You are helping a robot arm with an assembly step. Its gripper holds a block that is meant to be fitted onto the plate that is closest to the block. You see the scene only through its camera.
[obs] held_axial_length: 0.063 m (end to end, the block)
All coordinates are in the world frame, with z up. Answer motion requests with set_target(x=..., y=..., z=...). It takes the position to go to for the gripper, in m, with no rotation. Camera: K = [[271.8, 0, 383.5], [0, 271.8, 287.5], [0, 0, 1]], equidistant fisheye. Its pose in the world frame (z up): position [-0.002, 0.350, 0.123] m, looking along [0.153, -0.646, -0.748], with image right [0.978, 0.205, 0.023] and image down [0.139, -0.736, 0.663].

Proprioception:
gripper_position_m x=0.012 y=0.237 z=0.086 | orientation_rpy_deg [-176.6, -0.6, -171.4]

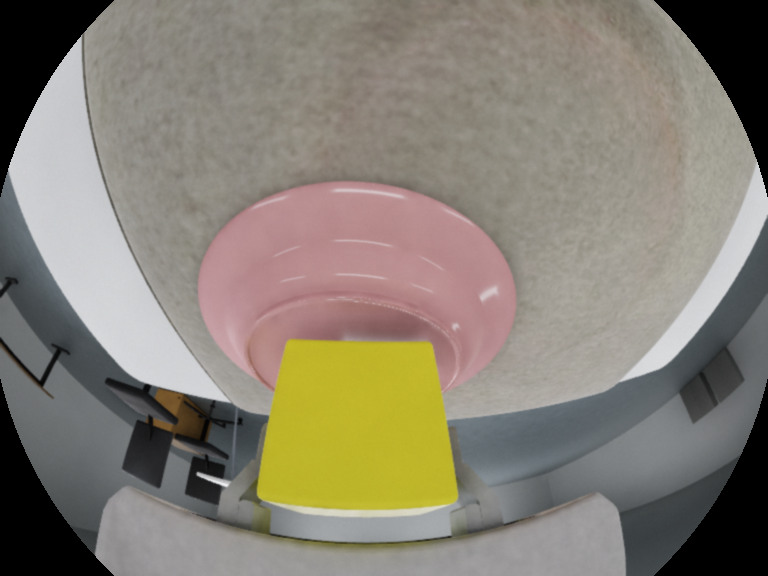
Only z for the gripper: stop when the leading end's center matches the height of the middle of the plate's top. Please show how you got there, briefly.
Now at x=0.012 y=0.237 z=0.086
Move by x=0.000 y=0.000 z=-0.013
x: 0.012 + 0.000 = 0.012
y: 0.237 + 0.000 = 0.237
z: 0.086 - 0.013 = 0.073
Answer: set_target(x=0.012, y=0.237, z=0.073)

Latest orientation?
[-176.6, -0.6, -171.4]
